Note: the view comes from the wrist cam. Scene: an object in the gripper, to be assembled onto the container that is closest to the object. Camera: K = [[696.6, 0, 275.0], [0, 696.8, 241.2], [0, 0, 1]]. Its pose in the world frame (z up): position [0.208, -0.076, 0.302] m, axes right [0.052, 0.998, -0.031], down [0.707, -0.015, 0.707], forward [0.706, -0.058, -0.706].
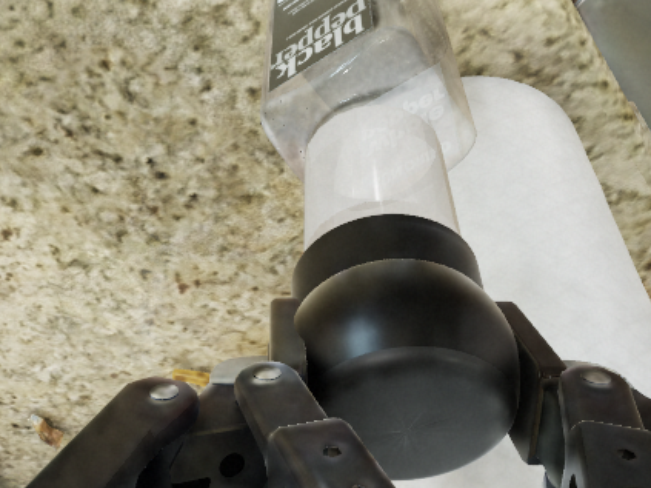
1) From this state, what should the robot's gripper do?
Swing the object's tail end 4° away from the camera, pivoting on its leading end. Then push it straight on.
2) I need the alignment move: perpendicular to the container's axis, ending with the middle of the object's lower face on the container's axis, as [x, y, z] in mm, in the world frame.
[0.3, 0.5, 0.0]
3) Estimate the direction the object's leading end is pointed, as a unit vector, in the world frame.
[0.07, -0.02, -1.00]
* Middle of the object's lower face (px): x=383, y=285
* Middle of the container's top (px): x=382, y=258
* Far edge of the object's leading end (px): x=390, y=346
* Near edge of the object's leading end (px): x=375, y=213
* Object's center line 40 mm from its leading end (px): x=404, y=417
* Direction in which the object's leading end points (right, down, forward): [0.01, -0.65, 0.76]
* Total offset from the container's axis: 0.6 mm
